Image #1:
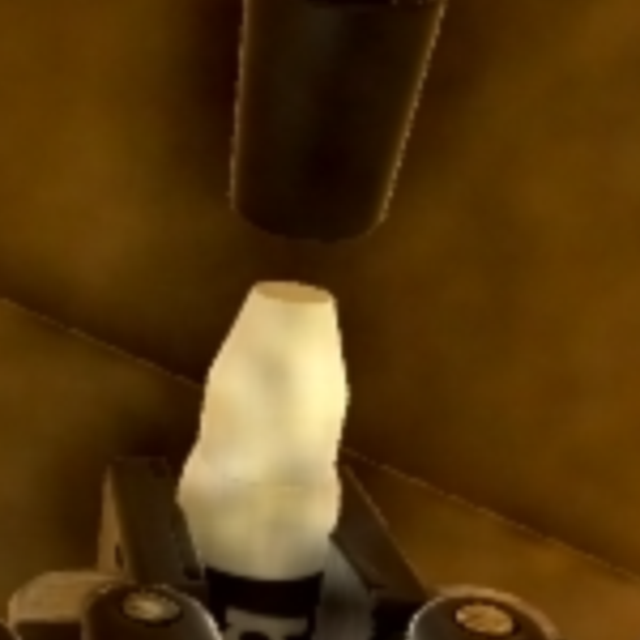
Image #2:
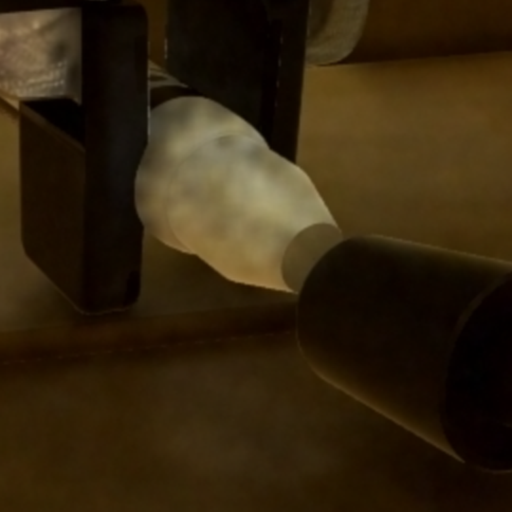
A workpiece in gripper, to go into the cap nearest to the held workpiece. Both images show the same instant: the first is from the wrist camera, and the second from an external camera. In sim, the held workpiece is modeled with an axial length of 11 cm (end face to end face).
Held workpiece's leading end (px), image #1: (293, 292)
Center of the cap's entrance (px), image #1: (305, 208)
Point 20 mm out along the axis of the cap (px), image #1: (275, 378)
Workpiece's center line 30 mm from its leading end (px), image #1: (248, 554)
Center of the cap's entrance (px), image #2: (357, 309)
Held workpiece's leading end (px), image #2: (313, 258)
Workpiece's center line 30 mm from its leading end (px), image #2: (174, 160)
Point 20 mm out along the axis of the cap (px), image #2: (245, 266)
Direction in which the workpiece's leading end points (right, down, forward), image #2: [0.51, 0.33, -0.79]
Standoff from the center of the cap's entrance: 0.79 cm
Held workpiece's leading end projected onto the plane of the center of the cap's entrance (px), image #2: (361, 275)
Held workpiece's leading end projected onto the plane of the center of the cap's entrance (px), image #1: (305, 221)

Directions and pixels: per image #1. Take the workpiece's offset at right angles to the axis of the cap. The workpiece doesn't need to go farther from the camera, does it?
Yes, it does.

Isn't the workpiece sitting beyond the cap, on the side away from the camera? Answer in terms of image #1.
No

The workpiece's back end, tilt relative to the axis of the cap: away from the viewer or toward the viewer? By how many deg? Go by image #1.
Toward, 10.9°
